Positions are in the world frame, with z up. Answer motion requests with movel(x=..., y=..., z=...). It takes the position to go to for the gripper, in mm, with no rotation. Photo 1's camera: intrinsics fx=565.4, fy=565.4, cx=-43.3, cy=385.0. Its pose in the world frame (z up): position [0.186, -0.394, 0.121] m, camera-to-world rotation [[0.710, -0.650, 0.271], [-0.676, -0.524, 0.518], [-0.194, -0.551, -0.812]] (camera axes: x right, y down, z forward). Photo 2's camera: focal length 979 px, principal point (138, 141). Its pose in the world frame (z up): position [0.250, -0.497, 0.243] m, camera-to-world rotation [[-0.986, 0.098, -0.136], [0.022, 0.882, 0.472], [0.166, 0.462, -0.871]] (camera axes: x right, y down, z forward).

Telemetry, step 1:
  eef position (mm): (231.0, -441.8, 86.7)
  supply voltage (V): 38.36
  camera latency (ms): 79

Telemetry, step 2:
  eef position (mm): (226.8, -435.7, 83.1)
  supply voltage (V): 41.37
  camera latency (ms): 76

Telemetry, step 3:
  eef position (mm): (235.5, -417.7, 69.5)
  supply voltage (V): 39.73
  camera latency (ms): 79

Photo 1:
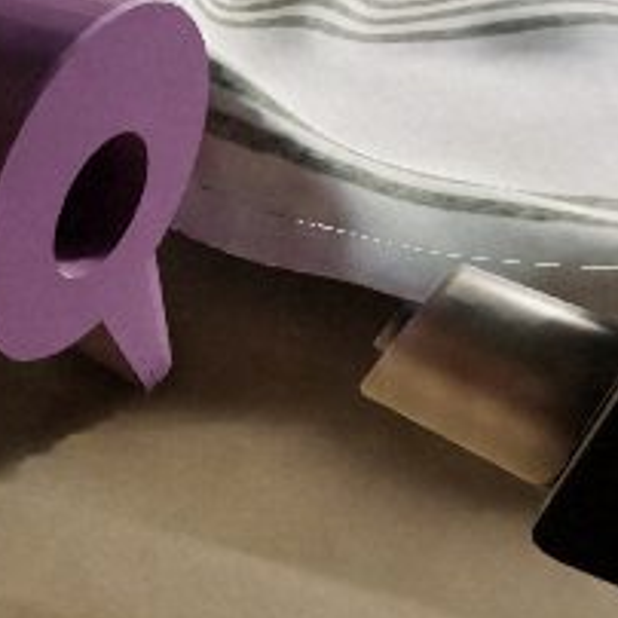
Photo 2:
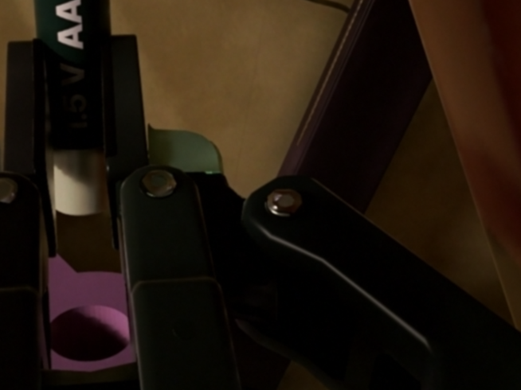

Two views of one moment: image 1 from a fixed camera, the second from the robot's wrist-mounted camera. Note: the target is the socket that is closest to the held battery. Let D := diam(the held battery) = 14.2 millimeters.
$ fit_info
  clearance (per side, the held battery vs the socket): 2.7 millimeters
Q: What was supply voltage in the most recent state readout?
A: 39.73 V
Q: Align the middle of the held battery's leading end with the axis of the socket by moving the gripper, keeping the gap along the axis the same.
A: movel(x=235.6, y=-417.7, z=67.4)
